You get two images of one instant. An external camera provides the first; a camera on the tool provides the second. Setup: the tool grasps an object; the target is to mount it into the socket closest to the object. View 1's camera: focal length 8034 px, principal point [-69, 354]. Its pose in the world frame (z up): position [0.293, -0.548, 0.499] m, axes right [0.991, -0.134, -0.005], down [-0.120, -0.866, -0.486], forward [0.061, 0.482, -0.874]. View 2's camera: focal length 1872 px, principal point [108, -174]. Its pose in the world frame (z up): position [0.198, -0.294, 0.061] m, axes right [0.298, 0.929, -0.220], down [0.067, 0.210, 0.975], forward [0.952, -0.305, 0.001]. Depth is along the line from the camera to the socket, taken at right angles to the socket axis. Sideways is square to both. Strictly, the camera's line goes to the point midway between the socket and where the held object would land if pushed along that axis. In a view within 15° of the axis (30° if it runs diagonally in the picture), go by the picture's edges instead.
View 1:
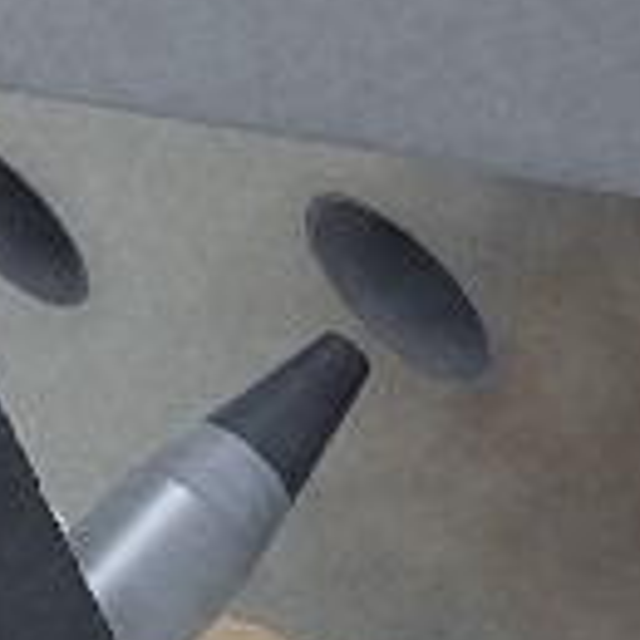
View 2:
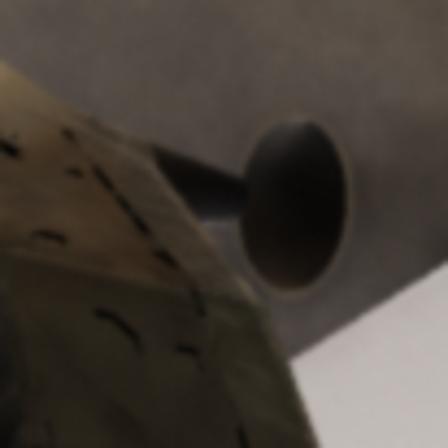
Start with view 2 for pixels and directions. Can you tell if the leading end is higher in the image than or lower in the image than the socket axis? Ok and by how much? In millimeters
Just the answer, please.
0.1 mm lower

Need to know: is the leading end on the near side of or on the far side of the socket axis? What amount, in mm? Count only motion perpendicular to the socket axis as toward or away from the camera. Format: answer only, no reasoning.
0.5 mm to the far side
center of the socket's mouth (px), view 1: [401, 291]
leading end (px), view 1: [347, 353]
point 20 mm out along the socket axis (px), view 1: [175, 514]
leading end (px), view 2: [235, 199]
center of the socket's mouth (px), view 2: [290, 203]
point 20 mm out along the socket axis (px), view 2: [85, 183]
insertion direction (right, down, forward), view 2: [0.82, 0.19, 0.53]
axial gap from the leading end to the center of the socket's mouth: 5.4 mm
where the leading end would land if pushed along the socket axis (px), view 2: [287, 204]
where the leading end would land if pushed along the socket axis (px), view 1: [407, 294]
